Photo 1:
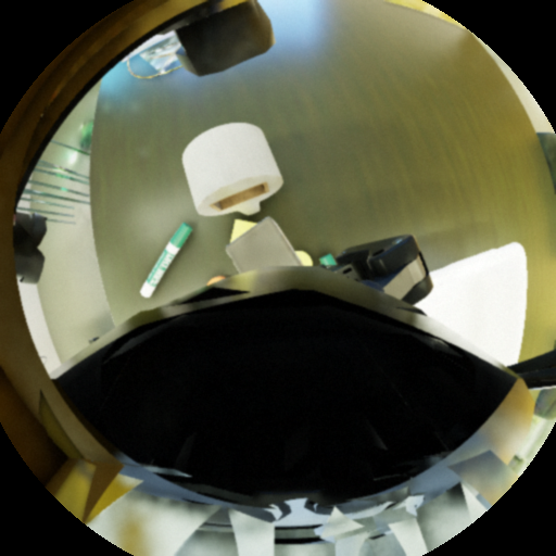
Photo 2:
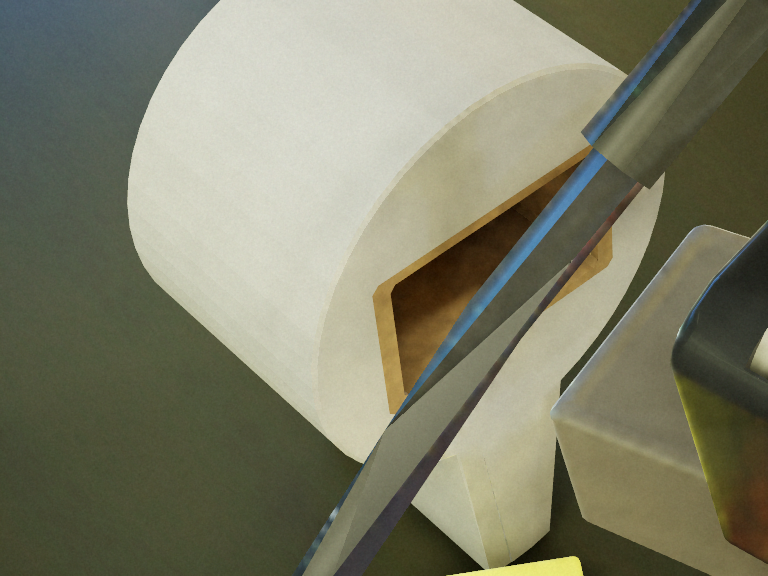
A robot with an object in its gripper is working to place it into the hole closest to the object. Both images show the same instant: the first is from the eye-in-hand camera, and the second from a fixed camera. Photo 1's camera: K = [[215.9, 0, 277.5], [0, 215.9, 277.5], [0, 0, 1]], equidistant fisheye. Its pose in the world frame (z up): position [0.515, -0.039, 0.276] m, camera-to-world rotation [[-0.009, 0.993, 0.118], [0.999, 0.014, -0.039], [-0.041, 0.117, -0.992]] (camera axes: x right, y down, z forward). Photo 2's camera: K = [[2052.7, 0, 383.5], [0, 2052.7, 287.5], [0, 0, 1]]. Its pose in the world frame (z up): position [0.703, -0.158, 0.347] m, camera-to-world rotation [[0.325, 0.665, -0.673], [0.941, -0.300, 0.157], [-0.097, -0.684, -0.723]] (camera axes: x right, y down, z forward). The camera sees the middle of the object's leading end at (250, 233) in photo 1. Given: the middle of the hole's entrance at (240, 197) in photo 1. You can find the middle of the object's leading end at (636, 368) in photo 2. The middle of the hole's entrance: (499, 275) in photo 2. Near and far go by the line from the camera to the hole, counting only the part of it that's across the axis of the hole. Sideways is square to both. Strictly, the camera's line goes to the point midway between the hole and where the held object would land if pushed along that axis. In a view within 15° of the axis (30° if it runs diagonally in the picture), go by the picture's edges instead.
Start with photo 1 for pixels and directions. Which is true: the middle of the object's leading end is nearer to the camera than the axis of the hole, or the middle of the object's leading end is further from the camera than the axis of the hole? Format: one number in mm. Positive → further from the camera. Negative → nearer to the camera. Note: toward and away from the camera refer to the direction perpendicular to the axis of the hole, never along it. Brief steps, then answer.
Photo 1: leading end at (250, 233), hole at (240, 197)
Photo 2: leading end at (636, 368), hole at (499, 275)
Let g be the gap along the axis, d the offset away from photo 1's camera, and s the offset to the right in photo 1
s ≈ -2.3 mm
In photo 1 it looks 32.6 mm out along the axis: 0.95 g + 0.31 d = 32.6
In photo 2 it looks -1.8 mm across the axis (down is positive): 0.61 d - 0.79 s = -1.8
Solving: g = 36.3 mm, d = -5.9 mm
Answer: -5.9
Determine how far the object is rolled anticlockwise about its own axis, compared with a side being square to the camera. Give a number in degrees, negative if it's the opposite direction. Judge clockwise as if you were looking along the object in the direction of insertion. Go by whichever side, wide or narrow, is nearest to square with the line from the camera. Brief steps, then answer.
Across its leading end, its midline runs from (230, 248) to (272, 218)
Square to the camera, that would run from (228, 247) to (273, 220)
So it's rolled about 10° anticlockwise
Answer: 10
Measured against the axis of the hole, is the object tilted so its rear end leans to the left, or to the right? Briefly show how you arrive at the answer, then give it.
Leading end at (250, 233)
30 mm back along its center line: (268, 262)
If it were straight, that would be at (262, 266)
The difference has a component of 7.1 px to the right
At about 1.17 px/mm, that's 7.1 / 1.17 = 6.1 mm
Its rear end leans asin(6.1 / 30) = 12° that way, so its leading end points to the left
Answer: Right
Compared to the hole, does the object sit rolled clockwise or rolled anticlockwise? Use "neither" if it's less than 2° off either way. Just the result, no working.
Anticlockwise
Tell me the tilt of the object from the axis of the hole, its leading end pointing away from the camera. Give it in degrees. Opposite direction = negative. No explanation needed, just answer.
10
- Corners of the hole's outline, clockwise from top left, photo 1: (212, 204), (263, 183), (266, 192), (221, 210)
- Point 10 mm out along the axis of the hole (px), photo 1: (244, 207)
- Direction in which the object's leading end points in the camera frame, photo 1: [-0.53, -0.85, 0.06]
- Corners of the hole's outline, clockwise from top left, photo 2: (389, 288), (594, 151), (598, 264), (405, 399)
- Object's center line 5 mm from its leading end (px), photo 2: (662, 377)
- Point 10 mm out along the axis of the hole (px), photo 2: (537, 305)
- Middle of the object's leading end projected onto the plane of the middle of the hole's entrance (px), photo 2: (490, 256)
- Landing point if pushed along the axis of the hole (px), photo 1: (237, 196)
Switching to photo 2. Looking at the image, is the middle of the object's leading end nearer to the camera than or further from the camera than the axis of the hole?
Nearer
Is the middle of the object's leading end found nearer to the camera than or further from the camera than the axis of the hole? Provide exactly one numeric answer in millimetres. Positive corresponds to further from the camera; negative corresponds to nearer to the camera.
-6.1
